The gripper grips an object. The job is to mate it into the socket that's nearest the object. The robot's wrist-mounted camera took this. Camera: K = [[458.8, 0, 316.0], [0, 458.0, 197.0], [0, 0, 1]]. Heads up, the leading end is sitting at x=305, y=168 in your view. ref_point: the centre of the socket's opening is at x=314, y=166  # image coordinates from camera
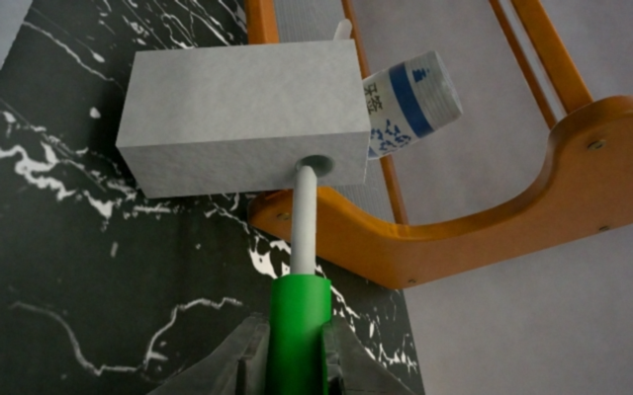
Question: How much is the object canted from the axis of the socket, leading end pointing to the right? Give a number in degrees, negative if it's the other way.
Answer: 5
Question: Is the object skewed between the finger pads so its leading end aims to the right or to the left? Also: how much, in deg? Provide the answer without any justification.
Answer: 0°
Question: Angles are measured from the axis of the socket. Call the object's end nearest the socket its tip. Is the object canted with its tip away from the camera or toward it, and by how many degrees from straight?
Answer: Tip toward the camera, 5°
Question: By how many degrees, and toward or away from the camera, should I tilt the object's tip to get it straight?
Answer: 5 degrees, away from the camera.
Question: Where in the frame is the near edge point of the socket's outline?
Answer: x=314, y=155
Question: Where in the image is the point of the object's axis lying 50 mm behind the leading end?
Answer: x=301, y=307
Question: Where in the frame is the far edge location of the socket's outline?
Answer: x=315, y=177
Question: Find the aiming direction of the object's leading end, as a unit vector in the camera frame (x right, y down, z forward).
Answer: [0.02, -0.88, 0.48]
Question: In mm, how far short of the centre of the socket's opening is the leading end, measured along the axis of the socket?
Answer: 1 mm
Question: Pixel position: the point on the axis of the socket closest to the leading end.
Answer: x=315, y=167
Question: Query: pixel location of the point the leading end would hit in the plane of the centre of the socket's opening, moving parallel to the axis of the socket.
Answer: x=305, y=167
